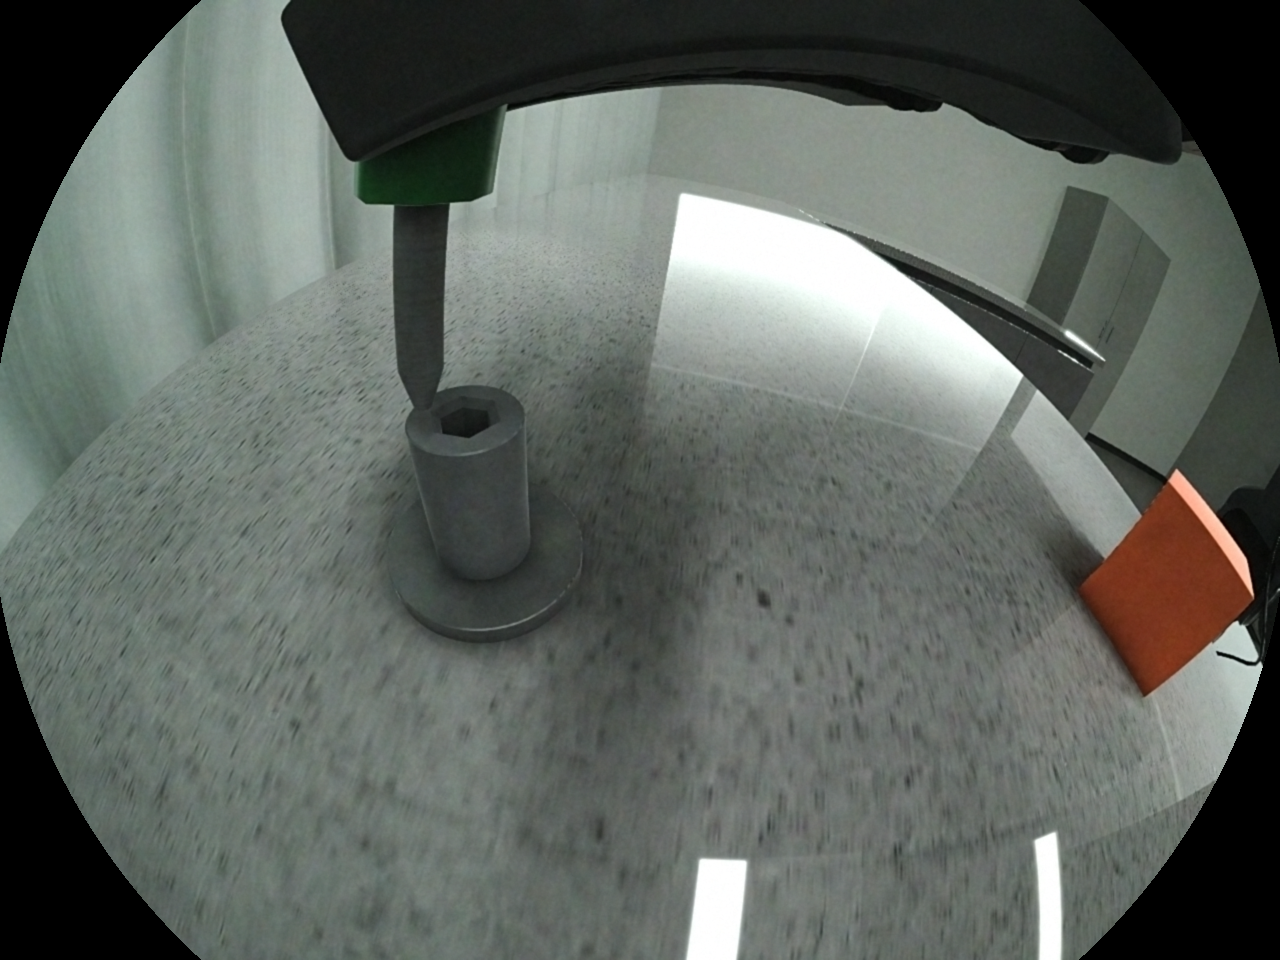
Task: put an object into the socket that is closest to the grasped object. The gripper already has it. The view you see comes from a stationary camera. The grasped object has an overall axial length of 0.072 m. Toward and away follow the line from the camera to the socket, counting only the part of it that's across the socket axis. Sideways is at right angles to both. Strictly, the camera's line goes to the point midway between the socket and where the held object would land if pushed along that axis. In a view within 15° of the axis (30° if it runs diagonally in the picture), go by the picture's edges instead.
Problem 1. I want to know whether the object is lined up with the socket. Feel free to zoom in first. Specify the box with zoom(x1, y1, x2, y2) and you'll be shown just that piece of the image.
zoom(200, 170, 590, 560)
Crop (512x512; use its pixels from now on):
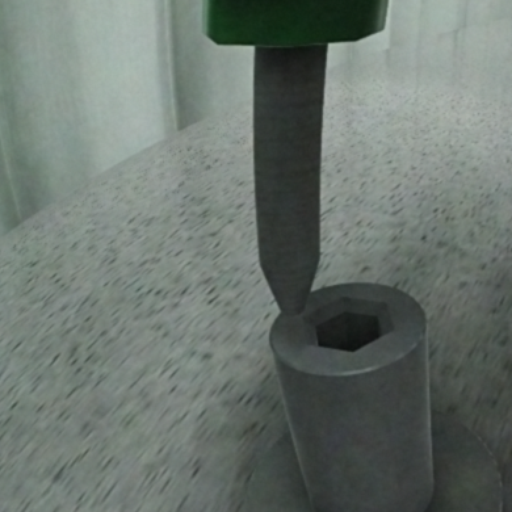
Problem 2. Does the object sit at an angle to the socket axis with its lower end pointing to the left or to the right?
left
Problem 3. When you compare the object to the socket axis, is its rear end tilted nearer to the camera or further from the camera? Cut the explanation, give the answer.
nearer
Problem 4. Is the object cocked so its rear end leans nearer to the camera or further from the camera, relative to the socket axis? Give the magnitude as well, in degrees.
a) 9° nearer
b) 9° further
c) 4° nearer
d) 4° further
c
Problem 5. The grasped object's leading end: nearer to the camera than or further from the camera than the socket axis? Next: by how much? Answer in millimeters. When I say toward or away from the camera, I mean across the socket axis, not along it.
nearer, 6.8 mm
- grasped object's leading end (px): (293, 309)
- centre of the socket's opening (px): (347, 322)
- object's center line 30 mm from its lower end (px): (290, 51)
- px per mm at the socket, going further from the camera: 4.1
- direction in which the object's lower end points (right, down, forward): [-0.23, 0.70, 0.67]
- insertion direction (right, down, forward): [-0.14, 0.74, 0.66]
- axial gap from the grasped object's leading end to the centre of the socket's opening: 7.5 mm
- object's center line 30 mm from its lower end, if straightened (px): (268, 49)
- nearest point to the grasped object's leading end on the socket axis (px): (342, 273)
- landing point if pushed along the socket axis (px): (301, 360)
